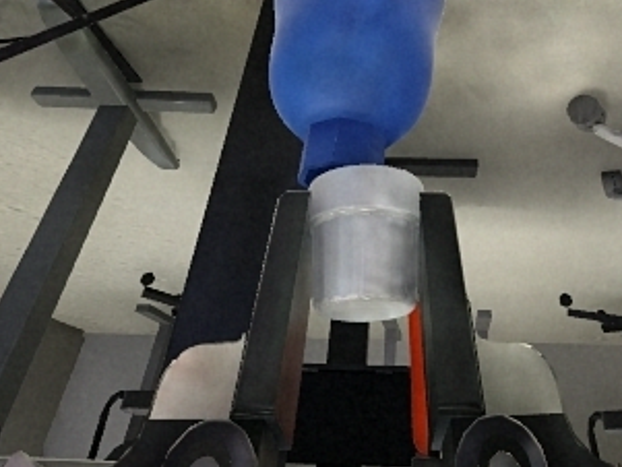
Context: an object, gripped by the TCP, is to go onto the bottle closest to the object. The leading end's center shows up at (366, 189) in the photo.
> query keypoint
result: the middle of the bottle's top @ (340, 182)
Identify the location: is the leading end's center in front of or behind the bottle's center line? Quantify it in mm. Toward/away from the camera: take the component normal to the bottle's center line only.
In front, 5 mm

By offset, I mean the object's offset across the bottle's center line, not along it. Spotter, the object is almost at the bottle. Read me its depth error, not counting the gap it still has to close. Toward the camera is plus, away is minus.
+5 mm

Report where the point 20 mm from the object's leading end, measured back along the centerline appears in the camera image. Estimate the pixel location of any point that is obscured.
(364, 290)

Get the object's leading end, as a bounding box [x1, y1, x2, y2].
[308, 163, 423, 211]

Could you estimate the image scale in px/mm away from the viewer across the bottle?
1.9

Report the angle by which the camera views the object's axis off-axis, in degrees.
66°

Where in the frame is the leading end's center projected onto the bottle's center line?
(338, 196)

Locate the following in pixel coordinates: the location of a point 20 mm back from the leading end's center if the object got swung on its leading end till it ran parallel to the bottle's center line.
(359, 290)

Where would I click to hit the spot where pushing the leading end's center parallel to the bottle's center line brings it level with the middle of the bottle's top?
(367, 174)
